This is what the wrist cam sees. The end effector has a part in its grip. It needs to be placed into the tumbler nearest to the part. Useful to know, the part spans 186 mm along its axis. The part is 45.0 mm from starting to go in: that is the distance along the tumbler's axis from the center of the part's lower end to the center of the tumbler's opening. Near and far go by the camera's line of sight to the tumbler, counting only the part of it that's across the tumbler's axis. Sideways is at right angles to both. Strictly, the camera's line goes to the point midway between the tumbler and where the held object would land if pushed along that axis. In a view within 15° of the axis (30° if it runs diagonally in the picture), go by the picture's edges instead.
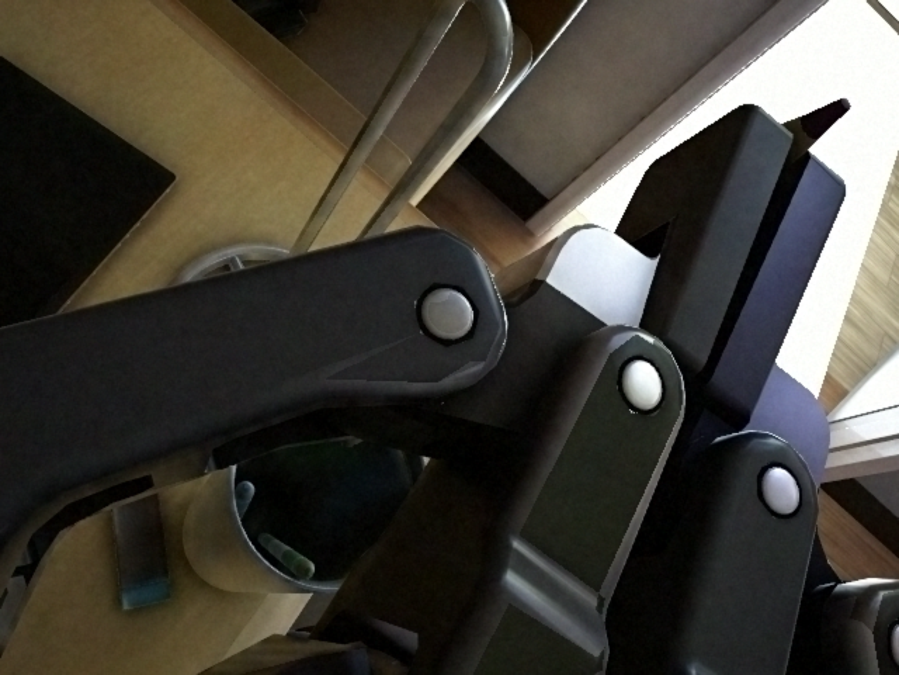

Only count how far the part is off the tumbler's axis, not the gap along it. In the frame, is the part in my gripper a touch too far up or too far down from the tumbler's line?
up

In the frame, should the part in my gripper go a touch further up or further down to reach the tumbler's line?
down

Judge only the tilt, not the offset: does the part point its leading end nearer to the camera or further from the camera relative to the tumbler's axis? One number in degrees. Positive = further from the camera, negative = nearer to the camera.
0.0

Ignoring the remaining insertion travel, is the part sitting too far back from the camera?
No.

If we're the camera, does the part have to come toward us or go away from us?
away from us

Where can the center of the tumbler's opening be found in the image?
x=335, y=483

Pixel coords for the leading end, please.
x=346, y=438

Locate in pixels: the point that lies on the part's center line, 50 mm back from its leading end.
x=403, y=400

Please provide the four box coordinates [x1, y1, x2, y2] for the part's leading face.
[337, 429, 355, 447]

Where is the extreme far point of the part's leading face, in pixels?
x=354, y=434

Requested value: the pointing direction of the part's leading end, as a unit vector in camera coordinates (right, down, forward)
[-0.42, 0.32, 0.85]

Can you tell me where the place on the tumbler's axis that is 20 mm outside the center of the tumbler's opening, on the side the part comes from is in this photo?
x=351, y=474

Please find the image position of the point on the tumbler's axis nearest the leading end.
x=375, y=462

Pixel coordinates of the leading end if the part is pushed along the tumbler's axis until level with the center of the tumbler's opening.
x=311, y=462
